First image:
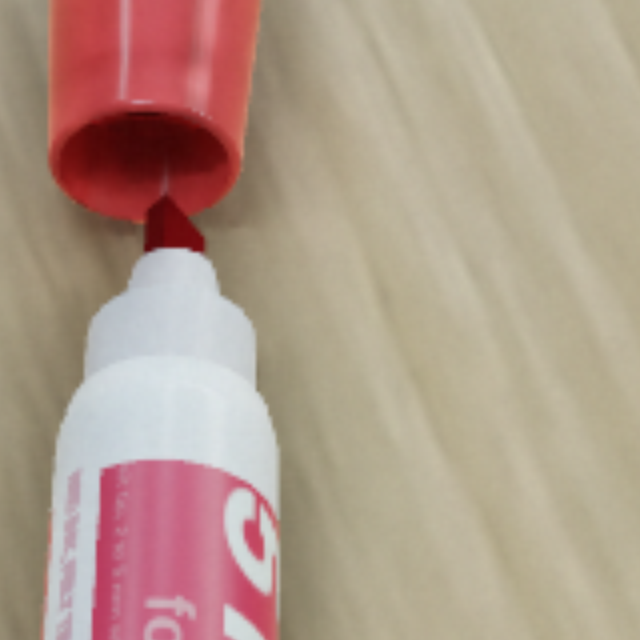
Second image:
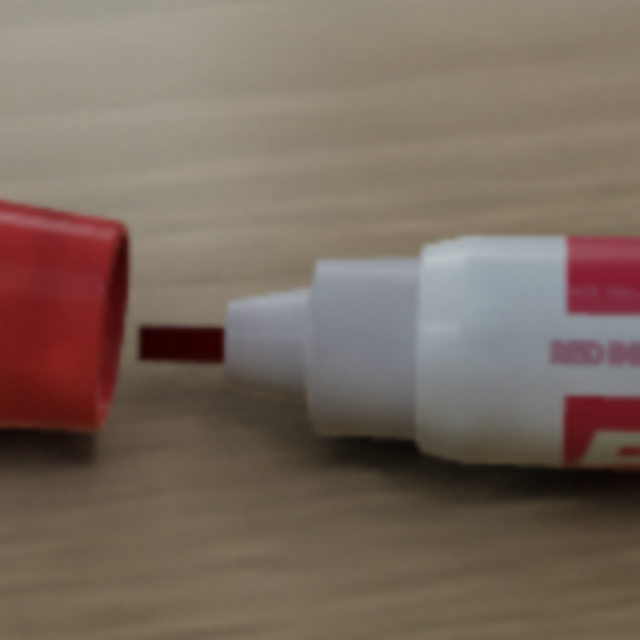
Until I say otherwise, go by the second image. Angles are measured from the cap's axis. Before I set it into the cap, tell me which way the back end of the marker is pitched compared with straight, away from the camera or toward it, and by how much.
Toward the camera by 3°
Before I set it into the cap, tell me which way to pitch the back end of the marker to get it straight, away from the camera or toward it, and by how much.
Away from the camera by 3°
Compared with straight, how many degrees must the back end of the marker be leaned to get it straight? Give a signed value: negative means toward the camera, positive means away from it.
+3°
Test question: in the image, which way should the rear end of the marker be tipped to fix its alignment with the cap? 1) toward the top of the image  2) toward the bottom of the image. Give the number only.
2
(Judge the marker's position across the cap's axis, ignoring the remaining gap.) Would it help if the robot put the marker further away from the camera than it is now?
No
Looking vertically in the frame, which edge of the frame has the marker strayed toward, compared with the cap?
The bottom edge
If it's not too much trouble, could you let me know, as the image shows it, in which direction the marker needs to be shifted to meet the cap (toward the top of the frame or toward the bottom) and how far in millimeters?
Toward the top of the frame, 1 mm
